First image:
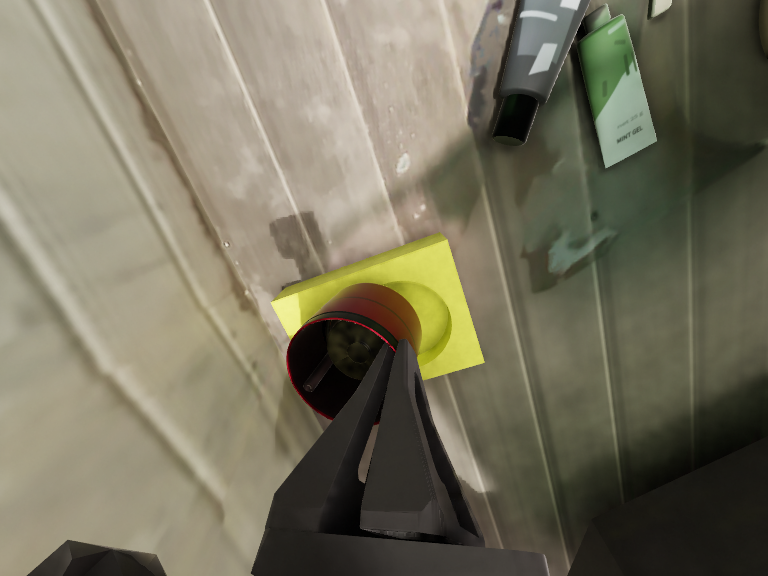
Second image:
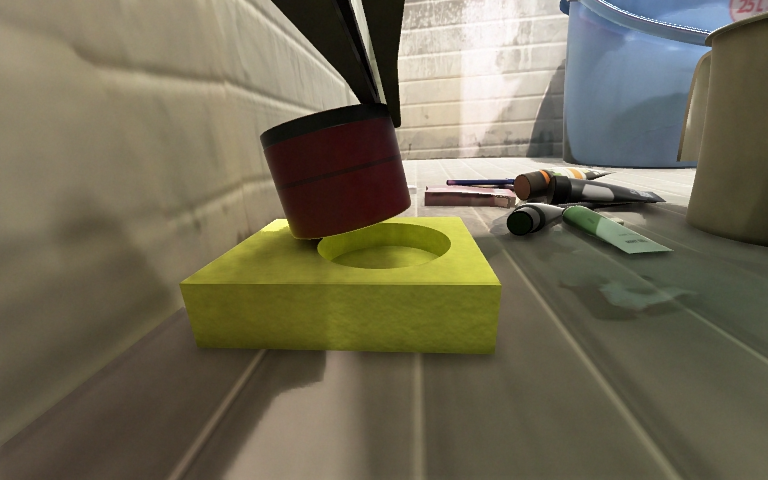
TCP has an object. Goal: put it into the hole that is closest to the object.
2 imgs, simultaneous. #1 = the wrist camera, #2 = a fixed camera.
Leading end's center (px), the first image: [372, 329]
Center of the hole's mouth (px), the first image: [402, 327]
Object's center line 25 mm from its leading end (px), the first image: [360, 349]
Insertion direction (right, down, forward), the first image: [0.03, -0.33, 0.94]
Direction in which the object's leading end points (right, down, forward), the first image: [0.25, -0.34, 0.91]
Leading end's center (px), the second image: [352, 219]
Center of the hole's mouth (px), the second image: [384, 241]
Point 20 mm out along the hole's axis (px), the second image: [382, 203]
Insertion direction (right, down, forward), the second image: [0.03, 0.94, 0.33]
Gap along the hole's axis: 9.4 mm
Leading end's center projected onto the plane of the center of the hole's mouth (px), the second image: [353, 235]
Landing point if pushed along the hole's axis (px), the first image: [373, 322]
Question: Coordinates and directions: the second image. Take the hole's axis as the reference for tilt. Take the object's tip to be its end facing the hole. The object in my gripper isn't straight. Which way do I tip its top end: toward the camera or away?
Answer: Toward the camera.
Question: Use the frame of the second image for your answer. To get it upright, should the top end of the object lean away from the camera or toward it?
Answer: toward
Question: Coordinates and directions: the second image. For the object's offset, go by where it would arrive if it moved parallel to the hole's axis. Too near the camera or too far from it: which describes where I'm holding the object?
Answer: Too far from it.
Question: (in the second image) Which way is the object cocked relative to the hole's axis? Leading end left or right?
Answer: Right
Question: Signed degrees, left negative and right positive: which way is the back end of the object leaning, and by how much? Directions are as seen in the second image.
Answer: -12°
